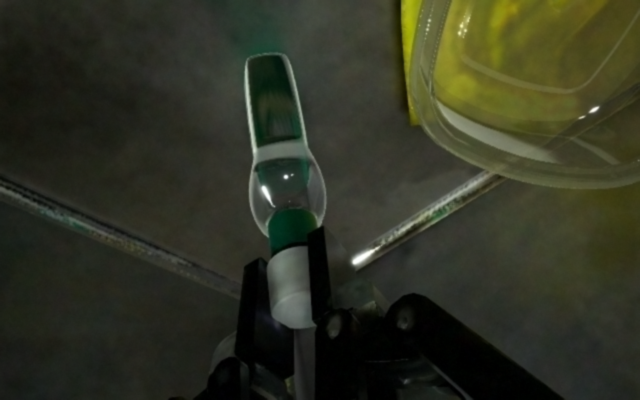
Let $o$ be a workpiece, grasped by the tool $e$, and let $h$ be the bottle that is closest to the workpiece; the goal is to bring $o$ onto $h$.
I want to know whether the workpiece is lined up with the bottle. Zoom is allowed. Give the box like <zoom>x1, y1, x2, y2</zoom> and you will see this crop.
<zoom>240, 200, 370, 330</zoom>
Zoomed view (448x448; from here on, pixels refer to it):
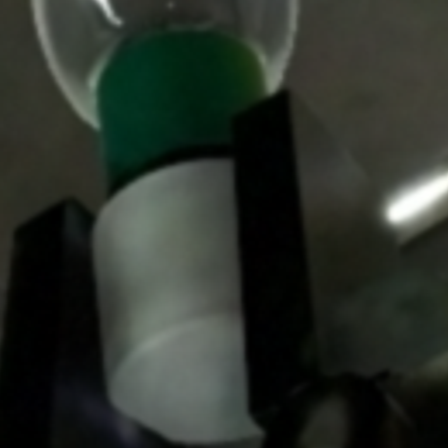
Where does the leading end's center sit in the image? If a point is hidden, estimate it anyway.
(201, 228)
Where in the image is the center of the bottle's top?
(198, 197)
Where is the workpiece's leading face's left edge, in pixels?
(92, 247)
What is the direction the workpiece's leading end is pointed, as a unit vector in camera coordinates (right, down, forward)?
[-0.17, -0.69, 0.71]
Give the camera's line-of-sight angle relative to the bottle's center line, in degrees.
53.1°
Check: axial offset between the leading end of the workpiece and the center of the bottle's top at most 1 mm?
No
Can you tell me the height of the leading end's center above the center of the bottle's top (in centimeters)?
0.7 cm
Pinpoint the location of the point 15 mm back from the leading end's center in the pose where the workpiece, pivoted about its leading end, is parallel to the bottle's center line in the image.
(220, 353)
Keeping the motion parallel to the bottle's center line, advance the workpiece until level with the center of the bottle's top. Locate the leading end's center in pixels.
(192, 175)
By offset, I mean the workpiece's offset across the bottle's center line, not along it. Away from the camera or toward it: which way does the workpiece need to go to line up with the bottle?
away
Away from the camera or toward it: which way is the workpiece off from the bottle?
toward
